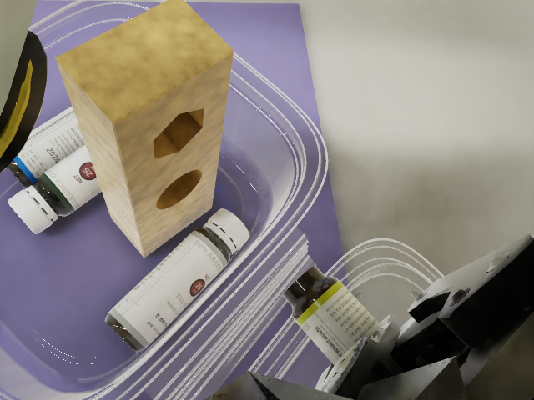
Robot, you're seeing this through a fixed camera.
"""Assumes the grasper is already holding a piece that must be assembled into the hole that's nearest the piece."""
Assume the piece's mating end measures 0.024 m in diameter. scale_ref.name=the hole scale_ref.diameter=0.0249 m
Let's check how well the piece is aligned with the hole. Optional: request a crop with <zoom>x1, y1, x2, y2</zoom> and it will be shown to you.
<zoom>70, 70, 400, 400</zoom>
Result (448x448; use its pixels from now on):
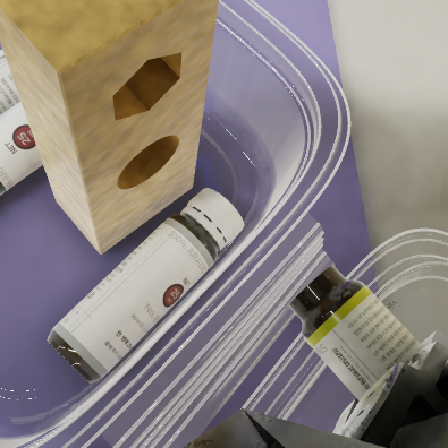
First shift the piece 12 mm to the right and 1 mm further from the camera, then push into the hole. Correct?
No. That move goes the wrong way. Swing the piece's back end 2° further from the camera, pivoting on its leading end. Shift the piece 12 mm to the left and 1 mm further from the camera. Then push it straight in.
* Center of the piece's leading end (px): (311, 285)
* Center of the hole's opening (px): (149, 162)
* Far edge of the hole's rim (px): (158, 171)
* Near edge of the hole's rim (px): (138, 152)
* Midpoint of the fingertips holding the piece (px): (413, 399)
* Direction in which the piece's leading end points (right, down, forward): [-0.66, -0.71, 0.25]
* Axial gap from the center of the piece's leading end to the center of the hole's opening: 64 mm
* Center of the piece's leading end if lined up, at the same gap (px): (281, 313)
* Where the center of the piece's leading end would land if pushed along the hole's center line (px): (176, 136)
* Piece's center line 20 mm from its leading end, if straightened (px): (357, 336)
